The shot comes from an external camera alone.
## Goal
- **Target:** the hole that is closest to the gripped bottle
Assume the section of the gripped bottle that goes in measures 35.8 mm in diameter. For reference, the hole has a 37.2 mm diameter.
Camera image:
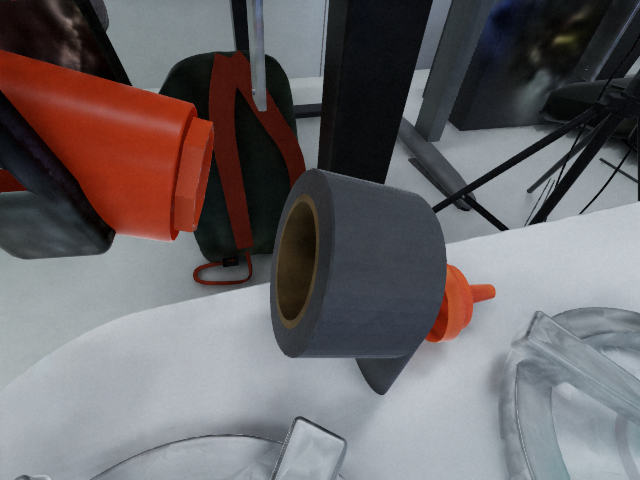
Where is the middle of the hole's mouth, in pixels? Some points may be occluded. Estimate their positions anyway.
[293, 259]

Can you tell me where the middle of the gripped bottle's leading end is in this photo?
[203, 179]

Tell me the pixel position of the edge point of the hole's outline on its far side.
[279, 253]

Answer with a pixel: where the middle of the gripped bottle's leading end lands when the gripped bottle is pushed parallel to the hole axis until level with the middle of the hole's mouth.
[308, 200]

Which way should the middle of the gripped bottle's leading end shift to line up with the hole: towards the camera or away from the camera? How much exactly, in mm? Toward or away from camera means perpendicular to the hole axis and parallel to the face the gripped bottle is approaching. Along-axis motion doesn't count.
Away, 5 mm

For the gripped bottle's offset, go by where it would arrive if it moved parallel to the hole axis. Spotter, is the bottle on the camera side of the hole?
Yes

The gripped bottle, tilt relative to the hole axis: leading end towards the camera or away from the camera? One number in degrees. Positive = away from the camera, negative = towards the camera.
-4.6
